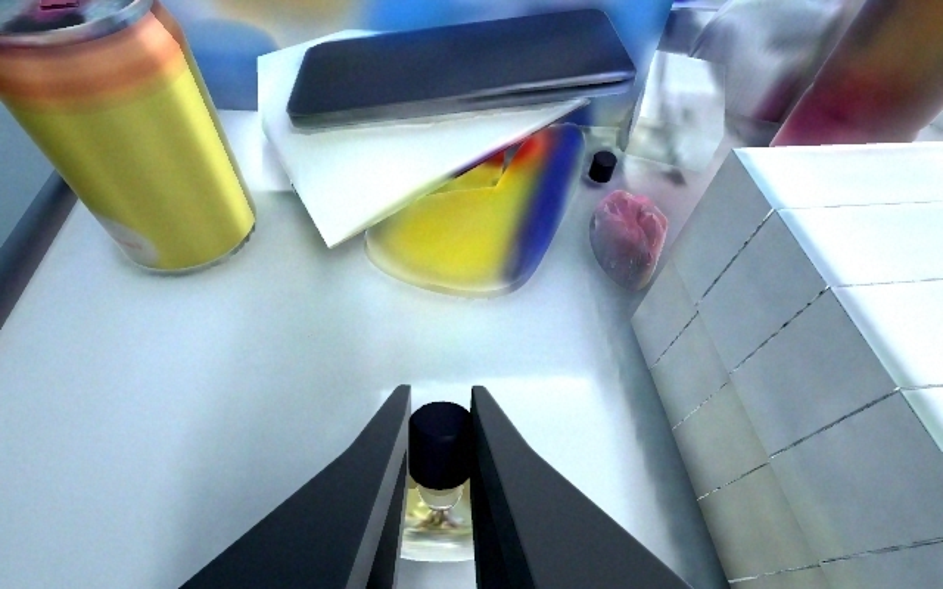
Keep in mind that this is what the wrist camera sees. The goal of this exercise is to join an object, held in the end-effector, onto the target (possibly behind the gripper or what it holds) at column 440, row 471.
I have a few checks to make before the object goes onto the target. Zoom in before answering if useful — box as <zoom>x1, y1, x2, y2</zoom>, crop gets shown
<zoom>370, 380, 520, 530</zoom>
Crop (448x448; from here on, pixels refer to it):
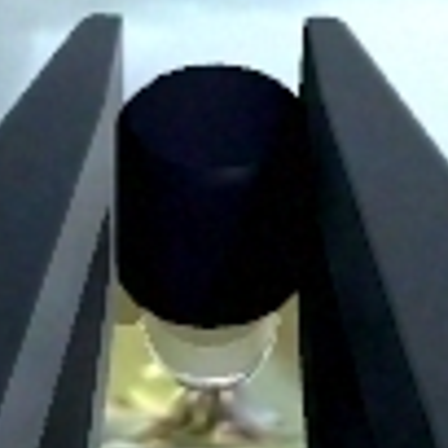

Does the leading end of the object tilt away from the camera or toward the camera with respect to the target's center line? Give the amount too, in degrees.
33° toward

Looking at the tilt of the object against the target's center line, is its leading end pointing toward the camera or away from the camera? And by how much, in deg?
33° toward

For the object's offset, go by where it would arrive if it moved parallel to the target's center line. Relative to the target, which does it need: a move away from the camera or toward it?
away

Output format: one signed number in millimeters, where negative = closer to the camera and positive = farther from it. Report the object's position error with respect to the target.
-0.7
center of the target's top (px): [210, 272]
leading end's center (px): [211, 262]
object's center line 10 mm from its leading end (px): [214, 157]
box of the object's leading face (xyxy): [114, 199, 308, 335]
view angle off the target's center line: 16°
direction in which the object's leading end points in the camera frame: [-0.05, 0.93, 0.36]
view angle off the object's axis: 49°
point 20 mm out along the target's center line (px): [211, 190]
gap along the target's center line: 5.1 mm
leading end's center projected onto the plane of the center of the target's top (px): [211, 281]
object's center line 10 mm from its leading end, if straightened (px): [212, 222]
